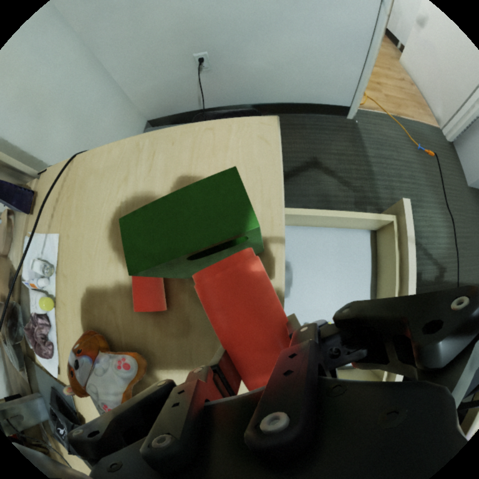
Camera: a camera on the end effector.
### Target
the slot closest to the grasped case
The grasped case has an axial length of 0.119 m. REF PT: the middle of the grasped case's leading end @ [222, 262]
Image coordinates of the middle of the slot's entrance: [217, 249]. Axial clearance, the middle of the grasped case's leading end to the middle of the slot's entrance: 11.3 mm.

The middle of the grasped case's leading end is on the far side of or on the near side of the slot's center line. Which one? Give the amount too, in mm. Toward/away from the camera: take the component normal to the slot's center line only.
Unclear from this view: probably between 18.0 mm to the near side and 4.0 mm to the near side. I'd look again from closer, or from another side.
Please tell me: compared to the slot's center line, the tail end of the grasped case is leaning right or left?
right
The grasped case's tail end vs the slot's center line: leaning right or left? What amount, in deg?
6° right
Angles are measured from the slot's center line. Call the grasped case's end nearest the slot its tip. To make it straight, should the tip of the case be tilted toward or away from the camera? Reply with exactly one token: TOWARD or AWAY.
TOWARD
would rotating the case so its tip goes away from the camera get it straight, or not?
no
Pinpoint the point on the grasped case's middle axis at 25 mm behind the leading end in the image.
[239, 300]
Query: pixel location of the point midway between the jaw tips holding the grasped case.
[264, 343]
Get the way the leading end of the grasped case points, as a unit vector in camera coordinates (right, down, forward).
[-0.42, -0.87, 0.24]
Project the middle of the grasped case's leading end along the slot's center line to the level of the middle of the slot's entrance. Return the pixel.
[216, 245]
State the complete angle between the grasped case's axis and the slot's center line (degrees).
6
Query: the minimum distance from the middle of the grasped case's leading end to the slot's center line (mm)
10.7
